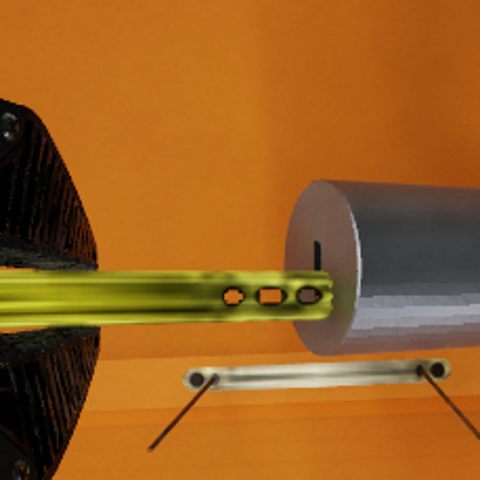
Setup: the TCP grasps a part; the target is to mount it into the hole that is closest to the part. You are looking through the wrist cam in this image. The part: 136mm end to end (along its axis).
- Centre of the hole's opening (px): x=317, y=268
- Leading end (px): x=331, y=295
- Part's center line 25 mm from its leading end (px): x=246, y=296

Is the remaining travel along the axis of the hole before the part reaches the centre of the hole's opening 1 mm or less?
Yes
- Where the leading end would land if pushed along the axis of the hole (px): x=333, y=295

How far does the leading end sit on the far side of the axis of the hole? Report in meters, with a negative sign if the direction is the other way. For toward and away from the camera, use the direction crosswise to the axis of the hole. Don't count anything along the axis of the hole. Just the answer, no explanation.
-0.0104

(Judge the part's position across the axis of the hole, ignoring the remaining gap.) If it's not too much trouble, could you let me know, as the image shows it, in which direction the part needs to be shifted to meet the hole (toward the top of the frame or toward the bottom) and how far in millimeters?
Toward the top of the frame, 7.8 mm

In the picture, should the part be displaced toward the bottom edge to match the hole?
No

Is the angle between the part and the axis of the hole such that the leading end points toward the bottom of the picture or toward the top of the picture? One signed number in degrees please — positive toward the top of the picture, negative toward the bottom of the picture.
-1

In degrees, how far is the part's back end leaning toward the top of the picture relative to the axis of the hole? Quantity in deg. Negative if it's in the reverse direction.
1
